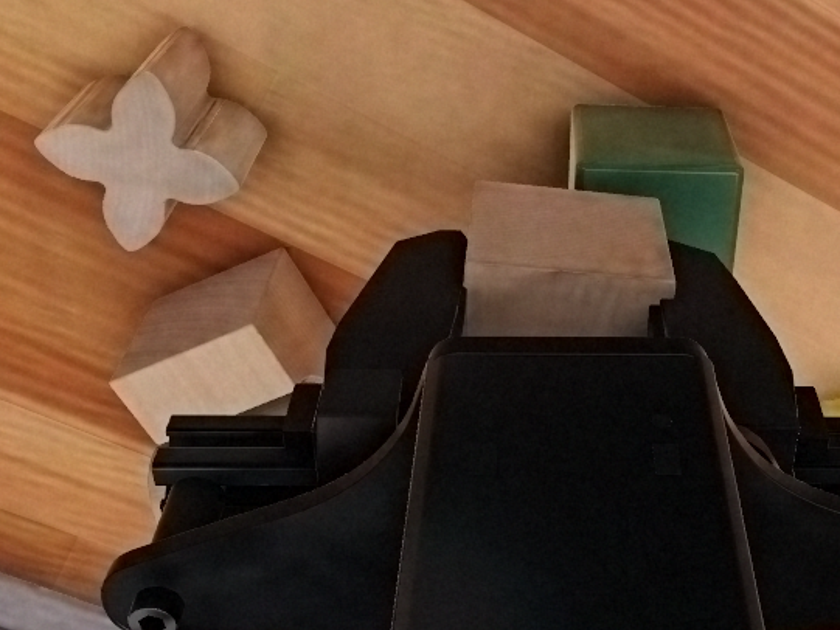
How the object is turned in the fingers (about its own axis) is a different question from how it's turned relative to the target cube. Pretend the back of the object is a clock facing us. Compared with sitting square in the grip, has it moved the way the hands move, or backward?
It has moved the way the hands move, 5.0°.

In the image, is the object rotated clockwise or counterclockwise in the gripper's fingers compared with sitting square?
clockwise

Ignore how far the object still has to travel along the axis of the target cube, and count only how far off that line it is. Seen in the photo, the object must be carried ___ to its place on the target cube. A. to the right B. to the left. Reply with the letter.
A

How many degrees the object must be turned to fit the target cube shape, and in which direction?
4.5° counterclockwise

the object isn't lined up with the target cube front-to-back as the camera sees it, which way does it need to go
back, away from the camera

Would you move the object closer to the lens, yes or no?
No
